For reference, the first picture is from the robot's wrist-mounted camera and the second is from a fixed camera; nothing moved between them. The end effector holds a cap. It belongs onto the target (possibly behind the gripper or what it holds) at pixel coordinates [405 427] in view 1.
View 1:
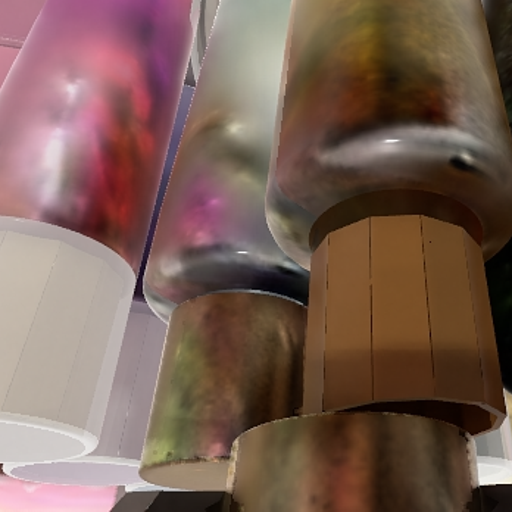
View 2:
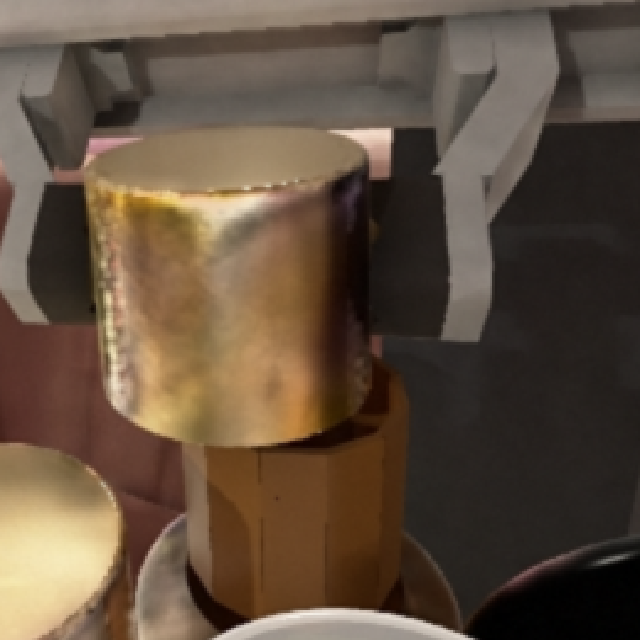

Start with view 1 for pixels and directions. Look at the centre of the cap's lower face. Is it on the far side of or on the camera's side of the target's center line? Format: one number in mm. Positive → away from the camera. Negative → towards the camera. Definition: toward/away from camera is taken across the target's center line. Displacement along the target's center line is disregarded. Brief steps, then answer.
View 1: leading end at [355, 449], target at [405, 427]
View 2: leading end at [233, 373], target at [289, 385]
Let g be the gap along the axis, d the offset away from view 1's camera, and s the offset to the right in view 1
s ≈ -8.5 mm
In view 1 it looks 2.9 mm out along the axis: 0.97 g + 0.23 d + 0.01 s = 2.9
In view 2 it looks 1.4 mm out along the axis: 0.84 g - 0.54 d = 1.4
Solving: g = 2.7 mm, d = 1.6 mm
Answer: 1.6
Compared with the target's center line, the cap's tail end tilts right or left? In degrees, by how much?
Left, 1°
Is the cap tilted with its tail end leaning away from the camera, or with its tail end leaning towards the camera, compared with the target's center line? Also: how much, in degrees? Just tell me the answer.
Towards, 3°
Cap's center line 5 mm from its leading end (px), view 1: [355, 481]
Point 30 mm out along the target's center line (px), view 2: [290, 202]
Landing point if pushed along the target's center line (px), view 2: [233, 388]
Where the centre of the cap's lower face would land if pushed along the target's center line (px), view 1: [355, 432]
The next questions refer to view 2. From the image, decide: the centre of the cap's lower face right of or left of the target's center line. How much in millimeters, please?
Left, 8.5 mm
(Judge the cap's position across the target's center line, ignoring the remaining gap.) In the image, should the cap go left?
No
